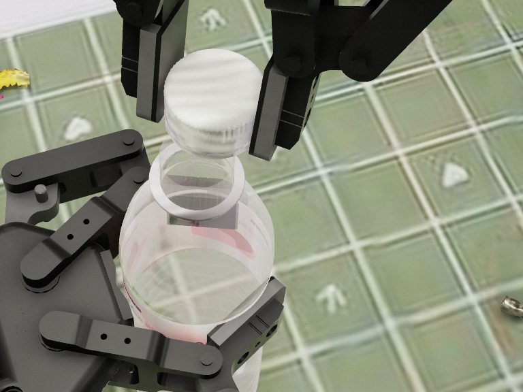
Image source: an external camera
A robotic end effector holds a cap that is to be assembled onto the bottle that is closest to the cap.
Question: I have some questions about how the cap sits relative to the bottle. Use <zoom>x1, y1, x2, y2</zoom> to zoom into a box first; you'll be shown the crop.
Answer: <zoom>120, 10, 420, 310</zoom>
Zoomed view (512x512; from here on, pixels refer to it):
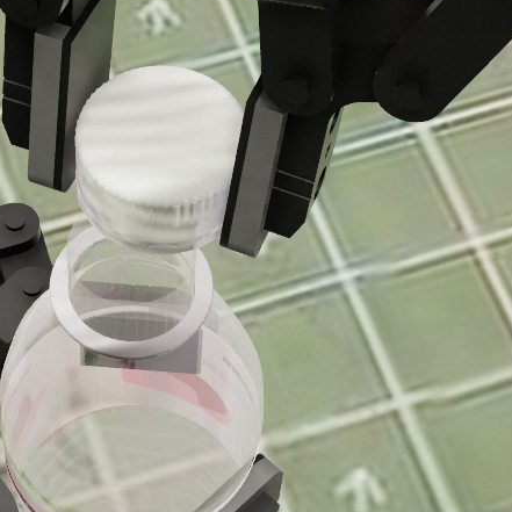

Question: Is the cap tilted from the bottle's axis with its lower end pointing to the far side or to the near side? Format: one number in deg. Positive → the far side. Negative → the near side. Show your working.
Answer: If it were straight, the cap would be seen about 34° from end-on
It's seen about 35° from end-on
Its top leans 35 - 34 = 1° to the far side, so its lower end points to the near side
Final answer: -1

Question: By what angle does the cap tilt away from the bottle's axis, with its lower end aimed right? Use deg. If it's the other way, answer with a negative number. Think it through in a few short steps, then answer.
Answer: Lower end at x=161, y=183
10 mm back along its center line: x=162, y=151
If it were straight, that would be at x=162, y=152
The difference has a component of 0.1 px right
At about 5.57 px/mm, that's 0.1 / 5.57 = 0.0 mm
Its top leans asin(0.0 / 10) = 0° that way
Final answer: 0

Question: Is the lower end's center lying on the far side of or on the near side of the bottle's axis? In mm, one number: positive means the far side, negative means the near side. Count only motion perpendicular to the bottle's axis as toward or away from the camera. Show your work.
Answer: Lower end at x=161, y=183, bottle at x=131, y=285
Gap along the axis ≈ 42.5 mm
Pushed straight on, it lands at x=157, y=301
Its miss has a component of 15.4 px to the near side
Scale that way ≈ 4.22 px/mm
Offset = 15.4 / 4.22 = 3.6 mm
Final answer: -3.6

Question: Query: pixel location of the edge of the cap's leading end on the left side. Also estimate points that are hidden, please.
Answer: x=75, y=181

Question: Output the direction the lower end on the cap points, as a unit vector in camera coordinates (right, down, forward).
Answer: [-0.05, 0.52, 0.85]

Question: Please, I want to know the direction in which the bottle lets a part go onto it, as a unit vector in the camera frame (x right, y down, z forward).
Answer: [-0.05, 0.50, 0.86]

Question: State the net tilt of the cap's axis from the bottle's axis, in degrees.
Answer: 1
